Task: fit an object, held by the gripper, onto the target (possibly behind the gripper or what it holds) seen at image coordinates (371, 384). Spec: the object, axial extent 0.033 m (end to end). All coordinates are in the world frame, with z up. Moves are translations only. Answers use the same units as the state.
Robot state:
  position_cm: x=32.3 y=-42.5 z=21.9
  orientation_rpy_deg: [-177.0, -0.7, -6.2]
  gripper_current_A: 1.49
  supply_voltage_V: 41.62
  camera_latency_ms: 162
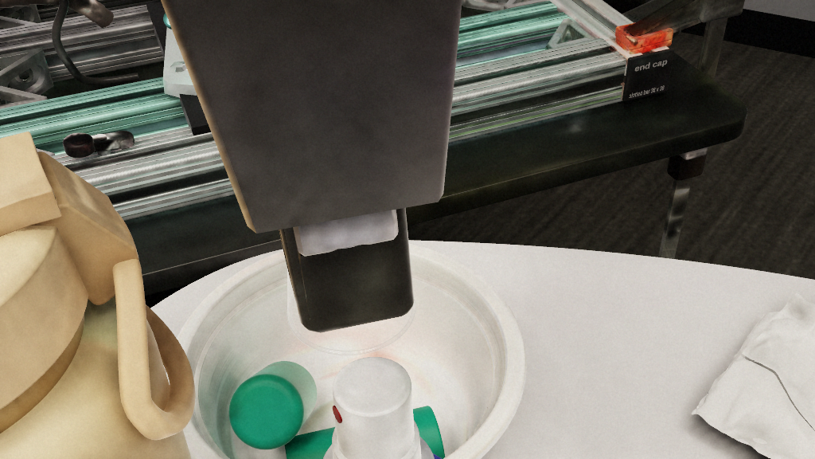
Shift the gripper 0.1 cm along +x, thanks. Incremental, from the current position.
x=0.1 y=0.0 z=0.0
